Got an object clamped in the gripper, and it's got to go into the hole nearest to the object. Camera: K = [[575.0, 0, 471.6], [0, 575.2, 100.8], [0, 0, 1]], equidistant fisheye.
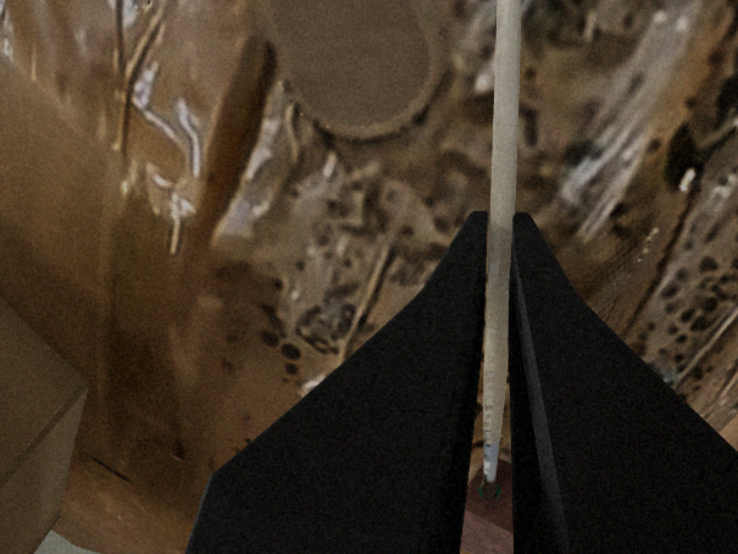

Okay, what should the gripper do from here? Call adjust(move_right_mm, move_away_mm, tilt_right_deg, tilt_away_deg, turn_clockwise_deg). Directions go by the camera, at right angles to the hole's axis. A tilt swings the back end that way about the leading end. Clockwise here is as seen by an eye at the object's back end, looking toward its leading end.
adjust(0.2, 2.9, 1, 2, 0)
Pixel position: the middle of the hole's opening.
(489, 490)
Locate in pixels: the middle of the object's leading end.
(488, 495)
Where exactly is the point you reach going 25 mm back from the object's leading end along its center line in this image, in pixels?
(490, 466)
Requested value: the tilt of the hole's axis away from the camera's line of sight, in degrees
25
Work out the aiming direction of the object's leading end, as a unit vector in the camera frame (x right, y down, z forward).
[0.00, 0.88, 0.47]
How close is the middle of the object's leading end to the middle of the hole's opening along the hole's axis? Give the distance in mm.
1.5 mm
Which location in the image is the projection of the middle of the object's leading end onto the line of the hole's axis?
(489, 488)
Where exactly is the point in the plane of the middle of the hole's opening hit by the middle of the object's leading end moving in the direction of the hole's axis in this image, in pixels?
(488, 496)
